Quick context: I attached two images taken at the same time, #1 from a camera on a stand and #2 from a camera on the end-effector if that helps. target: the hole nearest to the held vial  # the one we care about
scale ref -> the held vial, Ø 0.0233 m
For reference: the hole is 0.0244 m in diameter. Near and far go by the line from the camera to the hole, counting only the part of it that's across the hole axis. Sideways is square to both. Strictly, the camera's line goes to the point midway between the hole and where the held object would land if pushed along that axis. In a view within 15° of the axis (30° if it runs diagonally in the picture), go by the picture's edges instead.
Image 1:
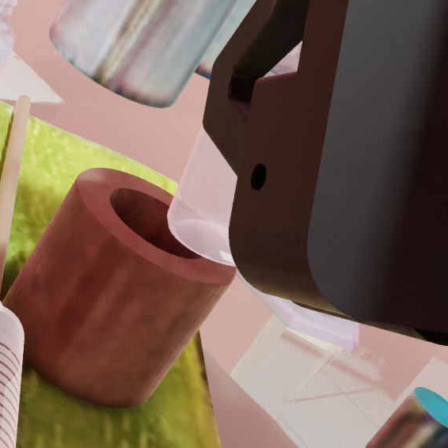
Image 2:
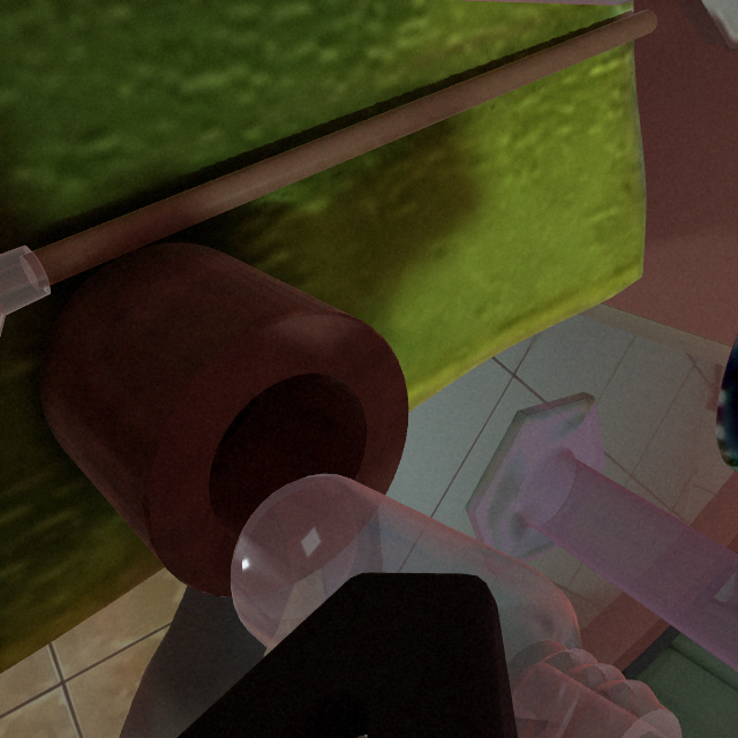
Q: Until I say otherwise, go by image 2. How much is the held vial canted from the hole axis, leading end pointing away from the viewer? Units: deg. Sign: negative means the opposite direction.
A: 9.7
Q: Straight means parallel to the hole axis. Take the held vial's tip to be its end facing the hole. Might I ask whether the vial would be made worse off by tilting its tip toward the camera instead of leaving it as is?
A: No
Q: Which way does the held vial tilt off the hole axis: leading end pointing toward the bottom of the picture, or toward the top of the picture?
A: Down
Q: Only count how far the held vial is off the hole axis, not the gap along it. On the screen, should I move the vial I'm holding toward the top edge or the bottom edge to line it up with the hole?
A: top
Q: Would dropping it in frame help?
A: No
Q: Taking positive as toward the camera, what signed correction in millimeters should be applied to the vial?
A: +9 mm
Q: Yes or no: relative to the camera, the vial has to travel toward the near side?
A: Yes
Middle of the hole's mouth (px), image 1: (158, 222)
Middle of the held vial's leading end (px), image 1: (214, 241)
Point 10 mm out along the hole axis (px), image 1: (182, 186)
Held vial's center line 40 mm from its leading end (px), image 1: (286, 70)
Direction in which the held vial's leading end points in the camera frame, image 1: [-0.32, 0.87, 0.38]
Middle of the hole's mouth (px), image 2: (293, 461)
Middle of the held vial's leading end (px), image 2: (302, 554)
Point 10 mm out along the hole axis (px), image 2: (339, 496)
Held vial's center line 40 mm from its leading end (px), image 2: (529, 706)
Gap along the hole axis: 4 mm
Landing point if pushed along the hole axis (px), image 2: (287, 541)
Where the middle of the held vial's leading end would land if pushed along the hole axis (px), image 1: (205, 253)
